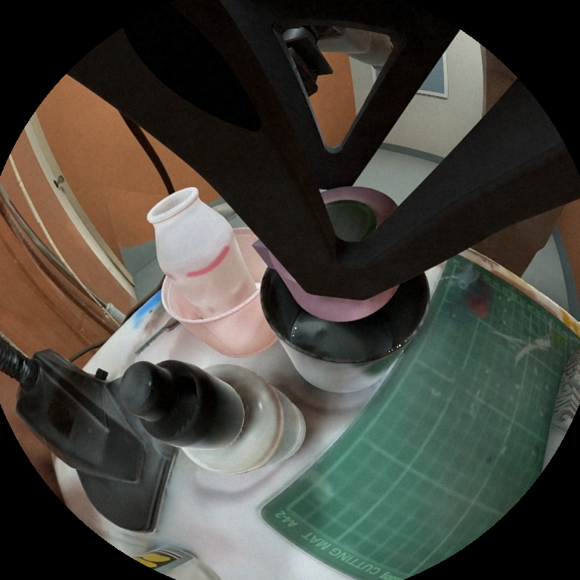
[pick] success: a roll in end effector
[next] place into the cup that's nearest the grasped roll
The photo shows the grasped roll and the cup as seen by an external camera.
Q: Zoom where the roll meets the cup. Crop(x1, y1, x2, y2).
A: crop(180, 160, 480, 460)
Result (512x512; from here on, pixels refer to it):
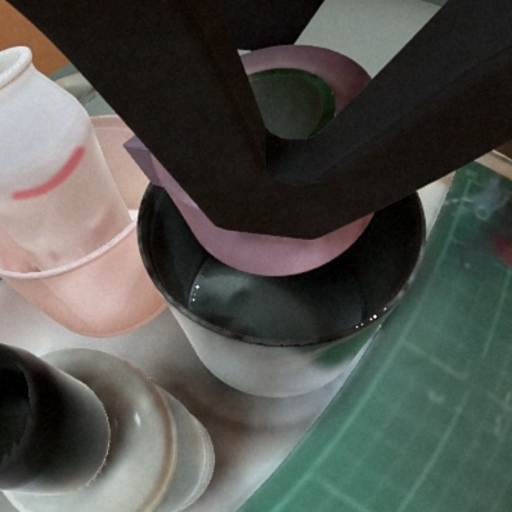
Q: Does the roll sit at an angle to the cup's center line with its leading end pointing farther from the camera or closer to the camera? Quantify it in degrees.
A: 6° farther
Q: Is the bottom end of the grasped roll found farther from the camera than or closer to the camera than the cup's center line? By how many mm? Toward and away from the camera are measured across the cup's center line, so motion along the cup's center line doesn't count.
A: 0.2 mm closer
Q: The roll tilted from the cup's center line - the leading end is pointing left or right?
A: Right
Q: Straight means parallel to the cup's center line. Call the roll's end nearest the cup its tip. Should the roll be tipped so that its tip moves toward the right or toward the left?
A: Its tip should move toward the left.
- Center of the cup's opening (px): (282, 200)
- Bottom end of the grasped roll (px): (281, 181)
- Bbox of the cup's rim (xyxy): [141, 117, 421, 338]
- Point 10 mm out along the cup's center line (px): (282, 166)
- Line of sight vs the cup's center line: 42°
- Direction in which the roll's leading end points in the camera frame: [0.39, 0.54, 0.75]
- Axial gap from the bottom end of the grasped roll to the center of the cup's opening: 6.1 mm
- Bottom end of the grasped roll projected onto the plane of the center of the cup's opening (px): (281, 201)
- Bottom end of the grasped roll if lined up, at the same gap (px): (282, 180)
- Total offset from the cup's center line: 0.3 mm
